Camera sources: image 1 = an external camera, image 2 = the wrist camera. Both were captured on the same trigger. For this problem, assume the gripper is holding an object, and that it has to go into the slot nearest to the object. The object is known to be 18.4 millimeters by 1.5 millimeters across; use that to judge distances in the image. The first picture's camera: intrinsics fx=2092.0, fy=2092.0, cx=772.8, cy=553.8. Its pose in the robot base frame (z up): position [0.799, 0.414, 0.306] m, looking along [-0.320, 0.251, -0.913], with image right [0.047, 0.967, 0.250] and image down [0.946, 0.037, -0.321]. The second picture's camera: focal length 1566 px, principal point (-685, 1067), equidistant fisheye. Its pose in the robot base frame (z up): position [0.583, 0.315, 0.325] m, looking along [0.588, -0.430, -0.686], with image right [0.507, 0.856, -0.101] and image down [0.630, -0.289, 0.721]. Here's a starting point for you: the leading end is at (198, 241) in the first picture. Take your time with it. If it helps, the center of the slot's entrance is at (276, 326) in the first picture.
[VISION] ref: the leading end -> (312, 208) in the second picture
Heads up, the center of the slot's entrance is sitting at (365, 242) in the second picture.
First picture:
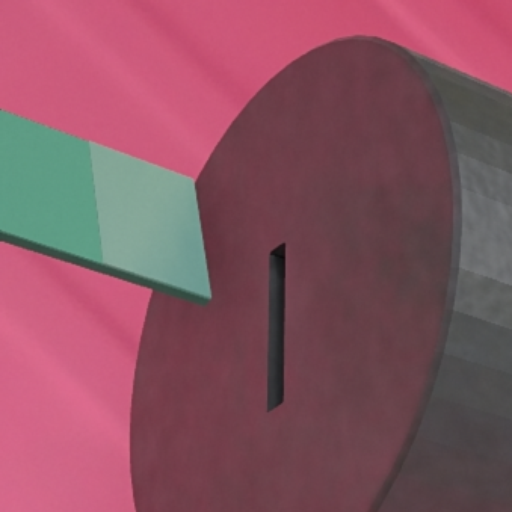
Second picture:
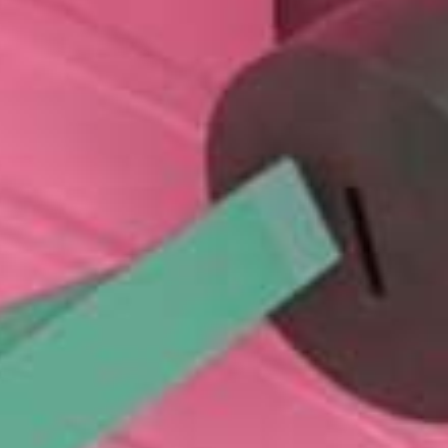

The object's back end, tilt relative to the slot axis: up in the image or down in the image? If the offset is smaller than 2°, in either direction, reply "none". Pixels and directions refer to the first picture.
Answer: none

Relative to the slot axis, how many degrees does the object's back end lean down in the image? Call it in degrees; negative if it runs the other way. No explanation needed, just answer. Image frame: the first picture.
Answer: -1

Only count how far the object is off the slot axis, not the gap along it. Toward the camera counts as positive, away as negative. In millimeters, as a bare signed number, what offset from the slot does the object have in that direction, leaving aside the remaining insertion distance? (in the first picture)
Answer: -7.2

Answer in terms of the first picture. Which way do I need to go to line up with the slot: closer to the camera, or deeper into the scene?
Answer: Closer to the camera.

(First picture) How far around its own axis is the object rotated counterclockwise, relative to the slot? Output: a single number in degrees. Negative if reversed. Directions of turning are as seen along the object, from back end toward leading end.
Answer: +16

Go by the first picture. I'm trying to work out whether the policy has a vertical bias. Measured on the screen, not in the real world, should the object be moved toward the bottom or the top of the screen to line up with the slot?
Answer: Bottom

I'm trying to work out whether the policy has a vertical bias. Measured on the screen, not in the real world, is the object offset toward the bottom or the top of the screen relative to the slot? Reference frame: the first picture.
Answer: Top

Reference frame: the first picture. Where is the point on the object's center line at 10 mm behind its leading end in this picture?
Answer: (117, 213)

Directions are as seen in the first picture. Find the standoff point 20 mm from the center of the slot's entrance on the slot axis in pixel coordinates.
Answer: (113, 276)

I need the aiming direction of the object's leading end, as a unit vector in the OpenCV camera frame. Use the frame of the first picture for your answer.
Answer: [0.71, 0.20, 0.68]

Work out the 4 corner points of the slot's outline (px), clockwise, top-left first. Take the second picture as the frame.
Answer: (342, 185), (359, 187), (386, 298), (370, 295)

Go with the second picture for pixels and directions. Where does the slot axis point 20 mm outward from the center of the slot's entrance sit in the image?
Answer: (302, 289)

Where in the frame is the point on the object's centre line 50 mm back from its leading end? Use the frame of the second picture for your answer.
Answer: (134, 336)

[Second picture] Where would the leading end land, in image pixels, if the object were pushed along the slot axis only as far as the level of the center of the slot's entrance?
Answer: (338, 189)

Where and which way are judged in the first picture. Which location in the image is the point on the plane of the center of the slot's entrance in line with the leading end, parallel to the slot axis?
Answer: (264, 262)

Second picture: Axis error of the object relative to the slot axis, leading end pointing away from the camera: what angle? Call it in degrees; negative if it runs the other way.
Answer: +1
